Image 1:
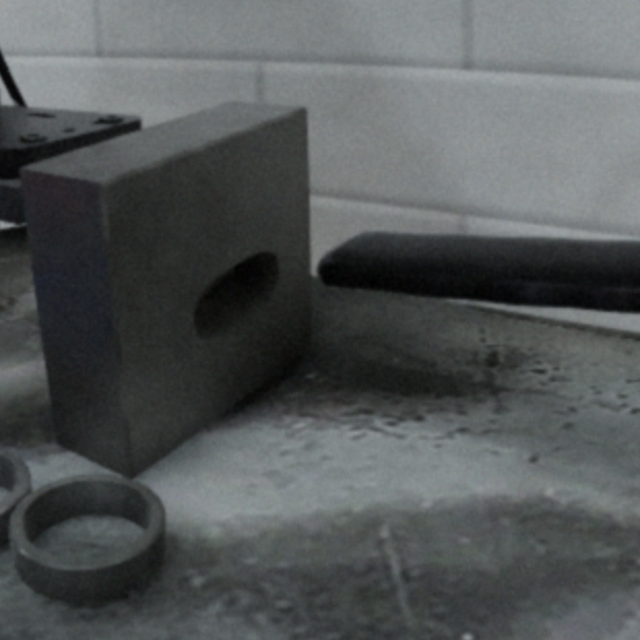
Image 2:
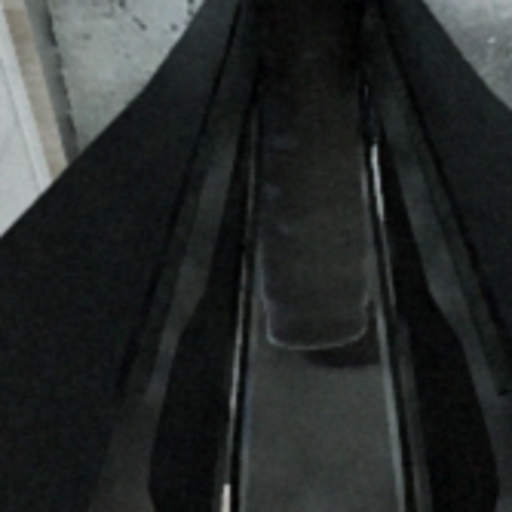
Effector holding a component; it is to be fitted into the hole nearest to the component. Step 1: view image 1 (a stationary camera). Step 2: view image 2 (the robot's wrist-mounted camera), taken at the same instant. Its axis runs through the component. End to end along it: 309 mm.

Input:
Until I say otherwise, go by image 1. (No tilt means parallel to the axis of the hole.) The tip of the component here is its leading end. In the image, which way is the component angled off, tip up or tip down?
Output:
Tip down

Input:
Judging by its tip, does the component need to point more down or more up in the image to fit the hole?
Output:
up

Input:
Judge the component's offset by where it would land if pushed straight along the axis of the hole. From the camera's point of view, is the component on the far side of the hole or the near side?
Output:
The far side

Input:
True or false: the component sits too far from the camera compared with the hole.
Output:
True

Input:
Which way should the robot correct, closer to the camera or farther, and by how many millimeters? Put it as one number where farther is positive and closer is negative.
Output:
-5.0 mm

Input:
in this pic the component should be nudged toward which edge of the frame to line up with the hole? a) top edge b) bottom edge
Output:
b
